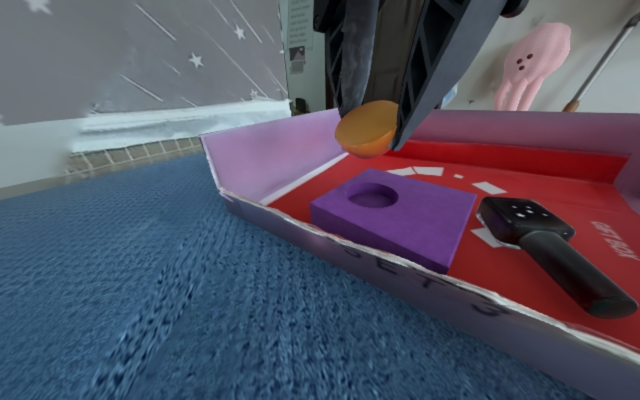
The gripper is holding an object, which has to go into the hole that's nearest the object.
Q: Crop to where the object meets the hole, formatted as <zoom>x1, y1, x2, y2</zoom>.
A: <zoom>310, 100, 440, 230</zoom>
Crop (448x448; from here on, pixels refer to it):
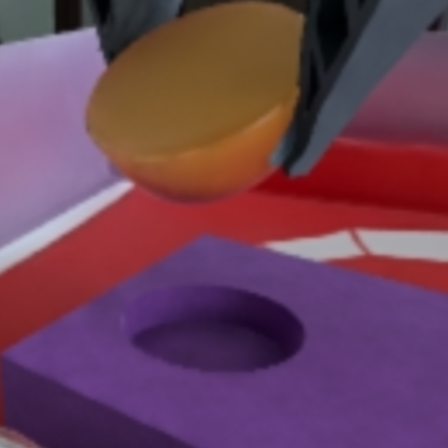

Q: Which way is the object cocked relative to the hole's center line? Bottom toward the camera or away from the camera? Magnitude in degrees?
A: 27° away

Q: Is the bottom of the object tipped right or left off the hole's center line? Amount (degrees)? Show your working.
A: Bottom at (213, 148)
10 mm back along its center line: (200, 105)
If it were straight, that would be at (219, 92)
The difference has a component of 16.5 px left
At about 5.68 px/mm, that's 16.5 / 5.68 = 2.9 mm
Its tail end leans asin(2.9 / 10) = 17° that way, so its bottom points right
So: 17° right
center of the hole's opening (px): (210, 323)
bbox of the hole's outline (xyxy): [120, 284, 305, 372]
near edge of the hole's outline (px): (205, 371)
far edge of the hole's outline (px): (213, 285)
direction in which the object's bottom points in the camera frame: [0.43, 0.54, 0.73]
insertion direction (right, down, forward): [0.04, 0.86, 0.51]

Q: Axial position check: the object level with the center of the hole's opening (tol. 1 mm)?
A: no
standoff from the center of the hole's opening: 37.4 mm
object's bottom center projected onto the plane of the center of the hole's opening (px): (195, 319)
